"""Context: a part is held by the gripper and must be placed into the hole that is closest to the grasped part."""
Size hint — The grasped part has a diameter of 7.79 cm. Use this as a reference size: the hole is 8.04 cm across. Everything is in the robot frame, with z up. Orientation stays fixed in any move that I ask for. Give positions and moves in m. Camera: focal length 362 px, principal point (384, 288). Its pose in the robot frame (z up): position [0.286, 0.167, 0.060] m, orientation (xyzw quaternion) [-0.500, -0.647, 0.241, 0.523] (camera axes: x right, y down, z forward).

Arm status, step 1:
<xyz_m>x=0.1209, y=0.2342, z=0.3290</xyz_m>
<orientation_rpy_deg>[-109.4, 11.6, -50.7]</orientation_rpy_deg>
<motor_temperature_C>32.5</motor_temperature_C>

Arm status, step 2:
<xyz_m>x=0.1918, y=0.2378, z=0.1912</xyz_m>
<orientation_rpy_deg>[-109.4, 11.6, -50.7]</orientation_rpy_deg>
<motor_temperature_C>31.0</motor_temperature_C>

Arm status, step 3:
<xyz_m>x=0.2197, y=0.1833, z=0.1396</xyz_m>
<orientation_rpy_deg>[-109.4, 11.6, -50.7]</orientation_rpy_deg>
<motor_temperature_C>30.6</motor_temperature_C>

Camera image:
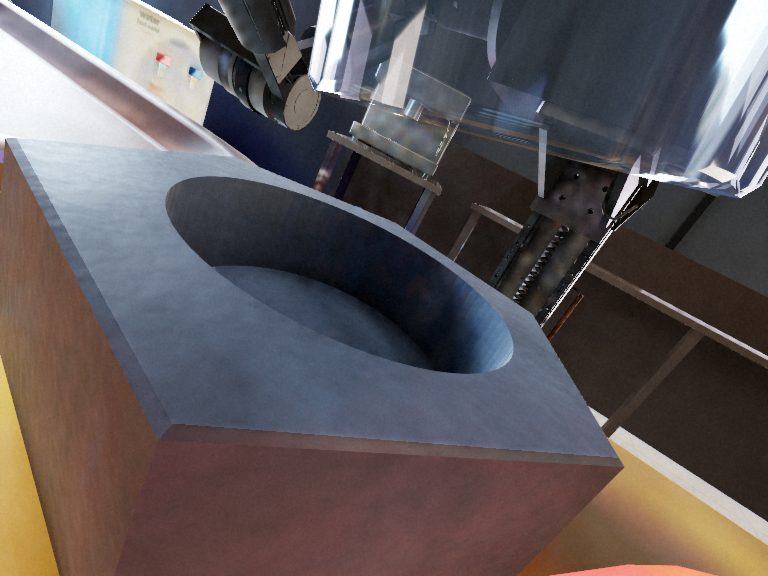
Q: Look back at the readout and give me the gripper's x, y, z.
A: x=0.2197, y=0.1833, z=0.1396

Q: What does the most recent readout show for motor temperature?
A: 30.6 C

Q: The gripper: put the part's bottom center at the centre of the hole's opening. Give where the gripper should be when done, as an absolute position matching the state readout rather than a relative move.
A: x=0.2147, y=0.1678, z=0.1041

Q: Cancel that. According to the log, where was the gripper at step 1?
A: x=0.1209, y=0.2342, z=0.3290

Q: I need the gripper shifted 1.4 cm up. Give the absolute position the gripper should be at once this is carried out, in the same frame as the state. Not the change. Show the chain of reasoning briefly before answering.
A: Now at x=0.2197, y=0.1833, z=0.1396
Move by x=0.0000, y=0.0000, z=0.0140
x: 0.2197 + 0.0000 = 0.2197
y: 0.1833 + 0.0000 = 0.1833
z: 0.1396 + 0.0140 = 0.1536
Final answer: x=0.2197, y=0.1833, z=0.1536
